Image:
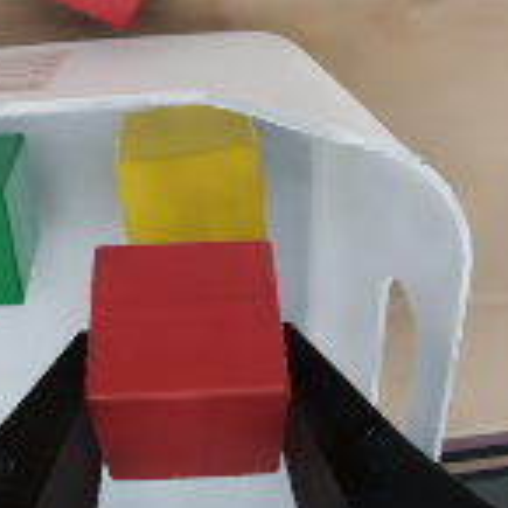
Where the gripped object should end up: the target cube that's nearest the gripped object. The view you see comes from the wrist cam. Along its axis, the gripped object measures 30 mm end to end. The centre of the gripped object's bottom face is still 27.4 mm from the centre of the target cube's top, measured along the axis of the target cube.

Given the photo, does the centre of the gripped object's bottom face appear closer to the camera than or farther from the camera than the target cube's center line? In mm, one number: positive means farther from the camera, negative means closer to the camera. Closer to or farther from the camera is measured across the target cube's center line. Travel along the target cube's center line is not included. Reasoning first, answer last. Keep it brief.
Leading end at [185, 294], target cube at [194, 219]
Gap along the axis ≈ 27.4 mm
Pushed straight on, it lands at [182, 219]
Its miss has a component of 0.4 px closer to the camera
Scale that way ≈ 4.12 px/mm
Offset = 0.4 / 4.12 = 0.1 mm
Final answer: -0.1

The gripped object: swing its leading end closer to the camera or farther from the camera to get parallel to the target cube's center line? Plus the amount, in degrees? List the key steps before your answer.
Leading end at [185, 294]
30 mm back along its center line: [191, 442]
If it were straight, that would be at [190, 407]
The difference has a component of 41.2 px farther from the camera
At about 4.56 px/mm, that's 41.2 / 4.56 = 9.0 mm
Its rear end leans asin(9.0 / 30) = 17° that way, so its leading end points closer to the camera
Final answer: farther, 17°

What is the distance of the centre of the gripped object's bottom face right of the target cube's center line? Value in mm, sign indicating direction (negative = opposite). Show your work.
Leading end at [185, 294], target cube at [194, 219]
Gap along the axis ≈ 27.4 mm
Pushed straight on, it lands at [182, 219]
Its miss has a component of 11.5 px left
Scale that way ≈ 4.73 px/mm
Offset = 11.5 / 4.73 = 2.4 mm
Final answer: -2.4

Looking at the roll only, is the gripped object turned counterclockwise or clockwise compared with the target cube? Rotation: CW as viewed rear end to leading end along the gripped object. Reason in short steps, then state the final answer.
Across its leading end, its midline runs from [103, 297] to [268, 290]
Matched to the target cube, that would run from [104, 301] to [268, 285]
So it's rolled about 5° clockwise
Final answer: clockwise
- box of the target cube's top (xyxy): [111, 145, 271, 286]
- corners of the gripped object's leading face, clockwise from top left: [92, 242], [271, 235], [264, 337], [112, 343]
